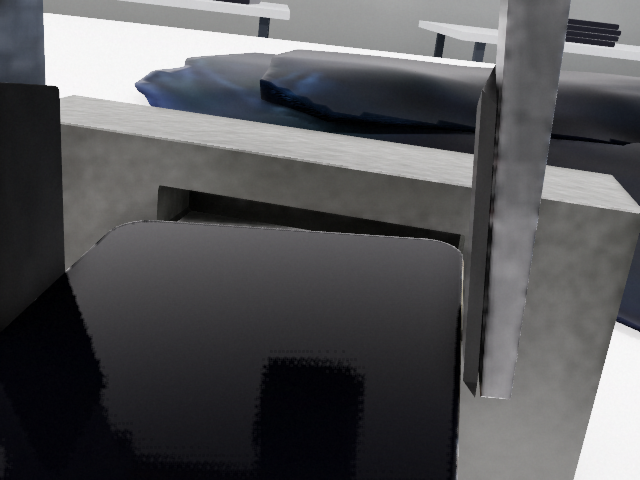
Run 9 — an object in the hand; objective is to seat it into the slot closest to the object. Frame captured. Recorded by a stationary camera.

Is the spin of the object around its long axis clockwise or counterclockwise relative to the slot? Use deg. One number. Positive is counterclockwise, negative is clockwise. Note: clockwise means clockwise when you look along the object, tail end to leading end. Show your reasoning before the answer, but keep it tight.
Across its leading end, its midline runs from (138, 242) to (447, 264)
Matched to the slot, that would run from (137, 227) to (445, 279)
So it's rolled about 6° counterclockwise
Answer: 6
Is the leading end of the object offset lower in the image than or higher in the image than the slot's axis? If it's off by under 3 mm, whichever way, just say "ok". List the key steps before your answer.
Leading end at (287, 253), slot at (304, 234)
Gap along the axis ≈ 20.0 mm
Pushed straight in, it lands at (305, 226)
Its miss has a component of 8.1 px up in the image
Scale that way ≈ 4.05 px/mm
Offset = 8.1 / 4.05 = 2.0 mm
Answer: ok
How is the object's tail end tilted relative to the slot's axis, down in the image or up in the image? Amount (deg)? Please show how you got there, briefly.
Leading end at (287, 253)
50 mm back along its center line: (213, 395)
If it were straight, that would be at (213, 357)
The difference has a component of 39.2 px down in the image
At about 6.01 px/mm, that's 39.2 / 6.01 = 6.5 mm
Its tail end leans asin(6.5 / 50) = 7° that way, so its leading end points up in the image
Answer: Down, 7°
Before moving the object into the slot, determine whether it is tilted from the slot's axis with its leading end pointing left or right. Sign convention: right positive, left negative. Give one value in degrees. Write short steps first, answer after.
Leading end at (287, 253)
50 mm back along its center line: (213, 395)
If it were straight, that would be at (213, 357)
The difference has a component of 2.0 px left
At about 6.43 px/mm, that's 2.0 / 6.43 = 0.3 mm
Its tail end leans asin(0.3 / 50) = 0° that way
Answer: 0
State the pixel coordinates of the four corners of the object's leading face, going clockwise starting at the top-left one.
(135, 217), (449, 239), (445, 289), (141, 265)
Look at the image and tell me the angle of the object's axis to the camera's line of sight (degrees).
29°
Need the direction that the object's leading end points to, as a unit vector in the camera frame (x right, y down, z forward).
[0.18, -0.42, 0.89]
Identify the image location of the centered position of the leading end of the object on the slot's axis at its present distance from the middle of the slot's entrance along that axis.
(286, 261)
